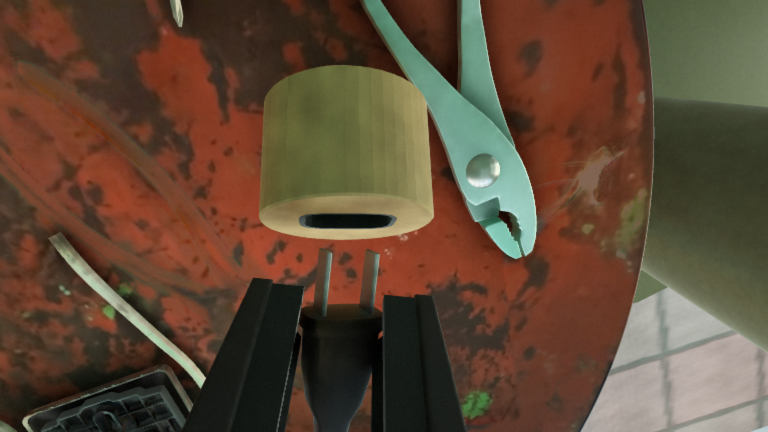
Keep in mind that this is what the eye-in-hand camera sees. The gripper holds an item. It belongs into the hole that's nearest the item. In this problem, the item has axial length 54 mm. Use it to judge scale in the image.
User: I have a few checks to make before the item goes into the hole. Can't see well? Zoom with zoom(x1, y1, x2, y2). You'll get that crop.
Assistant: zoom(170, 12, 590, 432)
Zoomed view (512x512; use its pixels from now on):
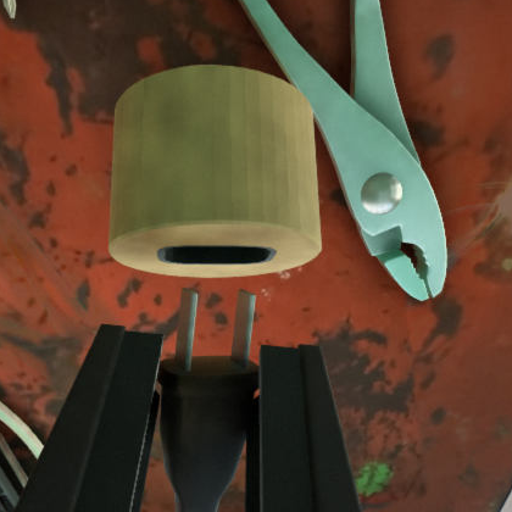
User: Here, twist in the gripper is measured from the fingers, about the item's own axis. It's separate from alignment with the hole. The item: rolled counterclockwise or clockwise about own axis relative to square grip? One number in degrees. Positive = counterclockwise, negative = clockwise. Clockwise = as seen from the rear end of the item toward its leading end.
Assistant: -23
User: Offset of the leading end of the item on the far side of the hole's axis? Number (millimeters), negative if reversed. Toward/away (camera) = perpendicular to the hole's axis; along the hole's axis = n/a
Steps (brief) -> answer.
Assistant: Leading end at [219, 290], hole at [216, 255]
Gap along the axis ≈ 9.7 mm
Pushed straight in, it lands at [218, 246]
Its miss has a component of 9.4 px towards the camera
Scale that way ≈ 1.17 px/mm
Offset = 9.4 / 1.17 = 8.0 mm
So: -8.0
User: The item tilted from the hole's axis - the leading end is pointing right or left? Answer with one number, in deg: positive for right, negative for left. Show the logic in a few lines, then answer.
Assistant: Leading end at [219, 290]
30 mm back along its center line: [204, 428]
If it were straight, that would be at [220, 441]
The difference has a component of 16.8 px left
At about 4.89 px/mm, that's 16.8 / 4.89 = 3.4 mm
Its rear end leans asin(3.4 / 30) = 7° that way, so its leading end points right
So: 7
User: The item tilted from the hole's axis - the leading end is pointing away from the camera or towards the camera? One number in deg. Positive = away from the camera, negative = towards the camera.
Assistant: -20
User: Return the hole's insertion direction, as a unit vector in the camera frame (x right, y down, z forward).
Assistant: [-0.03, -0.96, 0.26]
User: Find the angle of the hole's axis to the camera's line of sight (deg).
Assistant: 75°
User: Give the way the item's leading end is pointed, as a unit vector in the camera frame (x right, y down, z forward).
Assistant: [0.11, -0.99, -0.07]
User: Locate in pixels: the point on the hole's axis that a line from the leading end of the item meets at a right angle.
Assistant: [217, 297]
